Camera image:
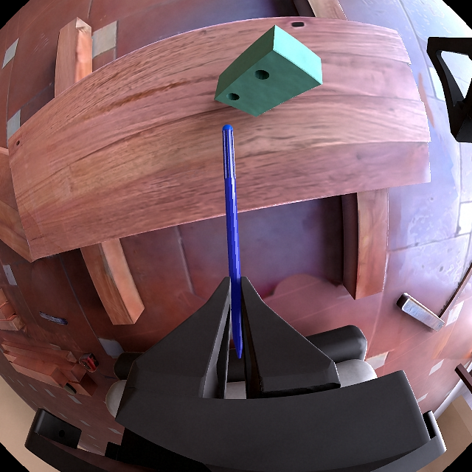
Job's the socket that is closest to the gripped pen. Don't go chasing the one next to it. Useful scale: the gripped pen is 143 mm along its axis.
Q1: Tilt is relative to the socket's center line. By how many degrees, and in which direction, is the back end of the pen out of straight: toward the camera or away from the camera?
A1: 7°, toward the camera
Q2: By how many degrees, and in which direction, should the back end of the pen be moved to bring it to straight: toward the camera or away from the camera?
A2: 7°, away from the camera
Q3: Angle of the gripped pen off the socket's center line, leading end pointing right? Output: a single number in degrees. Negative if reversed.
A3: -10
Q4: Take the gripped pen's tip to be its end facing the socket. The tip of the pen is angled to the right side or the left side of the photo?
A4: It is angled to the left side.
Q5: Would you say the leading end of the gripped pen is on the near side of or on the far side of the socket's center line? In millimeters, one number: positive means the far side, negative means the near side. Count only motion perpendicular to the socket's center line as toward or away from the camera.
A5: -8
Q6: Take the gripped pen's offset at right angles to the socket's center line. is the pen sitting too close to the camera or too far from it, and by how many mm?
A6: too close to the camera, 8 mm
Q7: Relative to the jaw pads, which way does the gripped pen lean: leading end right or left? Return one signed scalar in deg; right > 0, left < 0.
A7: -3
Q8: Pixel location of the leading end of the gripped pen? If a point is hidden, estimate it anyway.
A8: (227, 126)
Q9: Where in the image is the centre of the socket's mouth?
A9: (232, 96)
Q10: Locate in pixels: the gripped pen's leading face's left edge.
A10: (221, 126)
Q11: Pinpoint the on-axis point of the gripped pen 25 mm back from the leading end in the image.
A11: (228, 160)
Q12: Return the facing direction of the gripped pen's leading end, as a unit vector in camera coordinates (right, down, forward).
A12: [-0.05, -1.00, 0.08]
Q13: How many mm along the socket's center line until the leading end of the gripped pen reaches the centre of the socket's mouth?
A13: 30 mm
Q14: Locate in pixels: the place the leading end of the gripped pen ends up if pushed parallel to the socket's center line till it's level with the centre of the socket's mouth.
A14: (233, 90)
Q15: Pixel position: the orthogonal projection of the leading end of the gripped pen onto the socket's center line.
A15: (227, 131)
